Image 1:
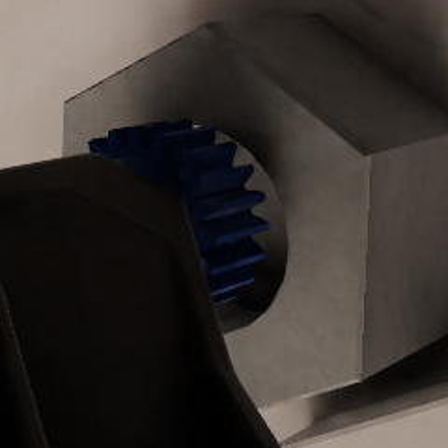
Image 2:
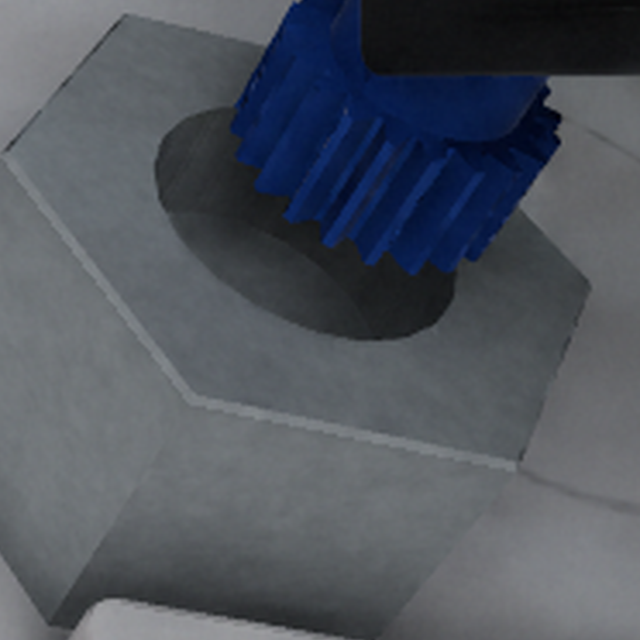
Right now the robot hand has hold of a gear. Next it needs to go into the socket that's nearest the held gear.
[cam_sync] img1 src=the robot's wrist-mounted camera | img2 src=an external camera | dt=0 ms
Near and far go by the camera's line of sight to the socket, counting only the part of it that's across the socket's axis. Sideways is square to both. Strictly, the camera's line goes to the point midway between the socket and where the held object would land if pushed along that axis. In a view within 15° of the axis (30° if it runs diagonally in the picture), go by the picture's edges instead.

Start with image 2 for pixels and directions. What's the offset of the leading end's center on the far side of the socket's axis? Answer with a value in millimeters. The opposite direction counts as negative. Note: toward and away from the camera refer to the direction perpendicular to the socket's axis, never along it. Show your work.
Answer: Image 2: leading end at (361, 171), socket at (305, 217)
Image 1: leading end at (188, 212), socket at (195, 228)
Let g be the gap along the axis, d the offset away from image 2's camera, and s the offset to the right in image 2
s ≈ 1.7 mm
In image 2 it looks 5.4 mm out along the axis: 0.81 g + 0.59 d = 5.4
In image 1 it looks -2.1 mm across the axis (down is positive): -0.9 d + 0.43 s = -2.1
Solving: g = 4.4 mm, d = 3.1 mm
Answer: +3.1
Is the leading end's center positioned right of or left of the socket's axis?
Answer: Right
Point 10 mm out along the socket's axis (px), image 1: (147, 243)
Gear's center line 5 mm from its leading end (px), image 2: (390, 126)
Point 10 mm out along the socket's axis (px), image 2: (362, 128)
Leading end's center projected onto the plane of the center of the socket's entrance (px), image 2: (336, 209)
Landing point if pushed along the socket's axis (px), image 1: (208, 206)
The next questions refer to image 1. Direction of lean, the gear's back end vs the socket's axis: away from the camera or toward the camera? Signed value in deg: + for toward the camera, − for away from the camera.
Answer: 0
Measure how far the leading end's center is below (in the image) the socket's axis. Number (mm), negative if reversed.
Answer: -2.1
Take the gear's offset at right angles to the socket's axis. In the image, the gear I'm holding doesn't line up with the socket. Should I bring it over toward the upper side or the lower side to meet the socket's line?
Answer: lower
